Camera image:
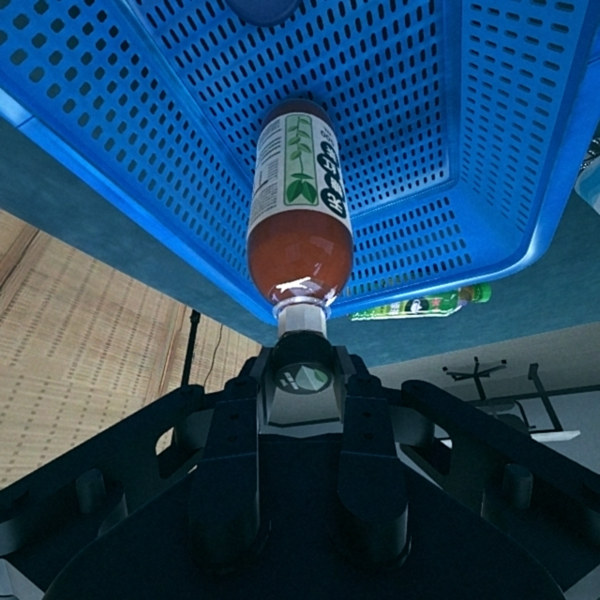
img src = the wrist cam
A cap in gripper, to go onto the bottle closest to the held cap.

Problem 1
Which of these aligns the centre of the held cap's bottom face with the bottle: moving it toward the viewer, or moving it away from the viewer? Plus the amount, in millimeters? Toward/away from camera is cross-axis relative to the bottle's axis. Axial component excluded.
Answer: Toward, 3.3 mm
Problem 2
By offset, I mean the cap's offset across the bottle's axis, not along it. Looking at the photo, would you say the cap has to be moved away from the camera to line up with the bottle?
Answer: No
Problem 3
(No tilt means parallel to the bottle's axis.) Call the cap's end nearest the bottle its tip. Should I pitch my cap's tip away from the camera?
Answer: No.
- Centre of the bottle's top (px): (302,339)
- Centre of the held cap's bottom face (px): (303,351)
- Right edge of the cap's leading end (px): (332,350)
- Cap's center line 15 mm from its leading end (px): (303,376)
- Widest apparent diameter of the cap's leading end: 59 px
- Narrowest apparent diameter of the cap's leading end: 36 px
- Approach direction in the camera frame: [-0.02, -0.85, 0.53]
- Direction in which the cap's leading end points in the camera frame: [-0.01, -0.68, 0.74]
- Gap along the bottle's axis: 5.3 mm
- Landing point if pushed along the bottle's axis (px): (302,341)
